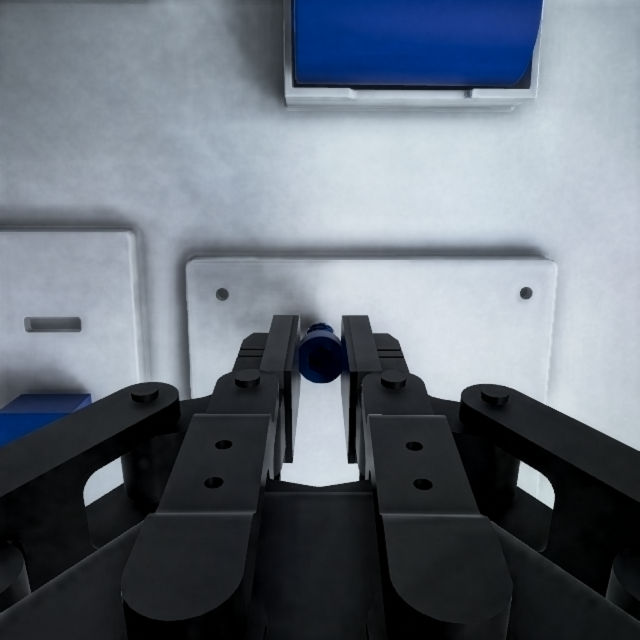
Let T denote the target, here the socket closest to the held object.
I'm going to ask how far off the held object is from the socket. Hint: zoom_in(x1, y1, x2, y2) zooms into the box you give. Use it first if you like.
zoom_in(270, 300, 370, 400)
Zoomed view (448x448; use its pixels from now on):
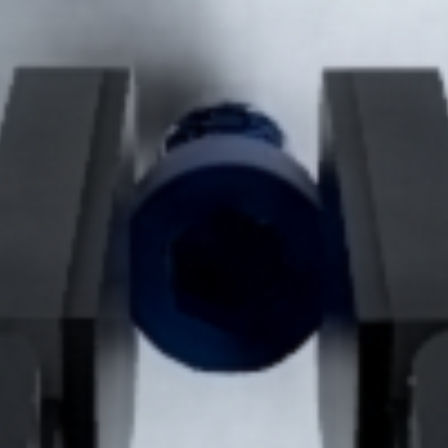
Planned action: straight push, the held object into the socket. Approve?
Yes. It's lined up and straight, so slide it straight in.
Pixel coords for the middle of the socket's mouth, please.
(224, 167)
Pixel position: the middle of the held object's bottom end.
(223, 163)
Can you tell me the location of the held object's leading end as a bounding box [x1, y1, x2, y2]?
[162, 104, 284, 222]
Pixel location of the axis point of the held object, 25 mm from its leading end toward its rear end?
(227, 256)
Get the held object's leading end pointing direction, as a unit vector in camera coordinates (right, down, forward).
[-0.01, -0.19, 0.98]
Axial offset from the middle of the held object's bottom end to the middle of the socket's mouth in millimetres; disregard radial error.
Can't tell exactly from nearly end-on: probably 0 to 9 mm. A side view would help.
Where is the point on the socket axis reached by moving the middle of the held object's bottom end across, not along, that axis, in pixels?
(224, 169)
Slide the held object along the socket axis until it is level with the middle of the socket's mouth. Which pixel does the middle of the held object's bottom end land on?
(223, 160)
